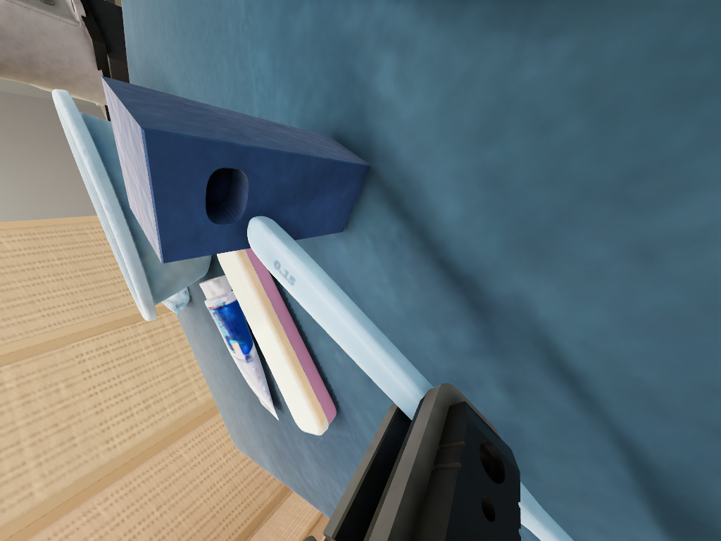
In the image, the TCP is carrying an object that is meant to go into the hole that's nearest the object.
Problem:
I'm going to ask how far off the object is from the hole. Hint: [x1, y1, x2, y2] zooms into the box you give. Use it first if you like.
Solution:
[120, 90, 330, 300]
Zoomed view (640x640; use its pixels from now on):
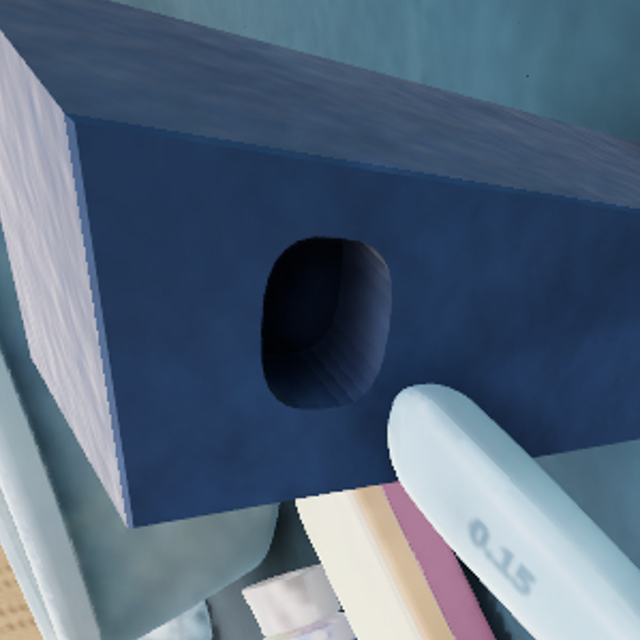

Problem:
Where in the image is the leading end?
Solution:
(399, 402)

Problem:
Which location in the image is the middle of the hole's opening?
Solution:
(329, 329)

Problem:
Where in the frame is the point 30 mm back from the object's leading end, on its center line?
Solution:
(571, 590)

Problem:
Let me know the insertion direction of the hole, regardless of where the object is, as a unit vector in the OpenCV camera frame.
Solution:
[-0.67, -0.65, 0.35]

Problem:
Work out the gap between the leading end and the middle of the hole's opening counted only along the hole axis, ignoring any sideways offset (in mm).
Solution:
4.3 mm

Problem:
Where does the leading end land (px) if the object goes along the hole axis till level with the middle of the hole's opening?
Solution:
(380, 381)

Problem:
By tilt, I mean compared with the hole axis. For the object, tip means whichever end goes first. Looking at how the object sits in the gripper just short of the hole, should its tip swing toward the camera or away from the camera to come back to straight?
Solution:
Its tip should swing 13° away from the camera.

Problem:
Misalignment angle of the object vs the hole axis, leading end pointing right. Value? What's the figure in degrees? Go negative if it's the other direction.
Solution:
-1

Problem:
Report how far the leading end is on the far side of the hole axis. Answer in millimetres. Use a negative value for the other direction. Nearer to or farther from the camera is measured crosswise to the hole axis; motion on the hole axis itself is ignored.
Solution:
9.0
